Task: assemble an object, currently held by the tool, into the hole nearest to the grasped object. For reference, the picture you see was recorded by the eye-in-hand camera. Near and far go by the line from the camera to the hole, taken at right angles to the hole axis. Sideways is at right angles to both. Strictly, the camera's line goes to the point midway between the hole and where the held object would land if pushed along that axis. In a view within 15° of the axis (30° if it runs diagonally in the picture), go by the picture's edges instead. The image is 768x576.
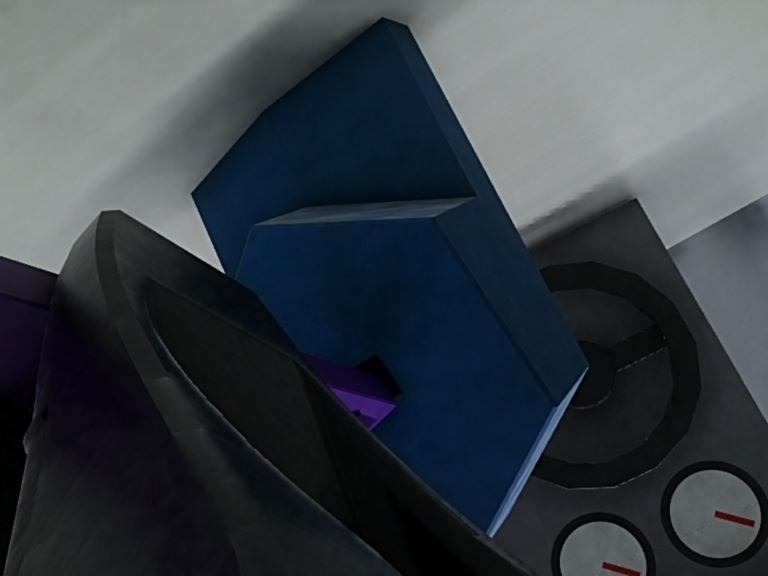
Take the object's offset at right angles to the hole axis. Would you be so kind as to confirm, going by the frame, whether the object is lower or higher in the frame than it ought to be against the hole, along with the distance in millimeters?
Lower, 2.7 mm
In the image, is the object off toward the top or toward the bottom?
Bottom
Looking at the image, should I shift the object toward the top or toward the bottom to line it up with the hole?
Shift it toward the top of the image.
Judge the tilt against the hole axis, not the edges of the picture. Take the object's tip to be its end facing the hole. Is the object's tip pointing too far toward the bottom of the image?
Yes
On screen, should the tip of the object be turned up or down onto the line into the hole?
up
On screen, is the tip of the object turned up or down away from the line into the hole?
down
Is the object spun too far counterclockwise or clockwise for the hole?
Counterclockwise
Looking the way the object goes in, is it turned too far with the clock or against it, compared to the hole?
Against it
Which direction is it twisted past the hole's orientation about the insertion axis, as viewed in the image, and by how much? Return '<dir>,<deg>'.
counterclockwise,15
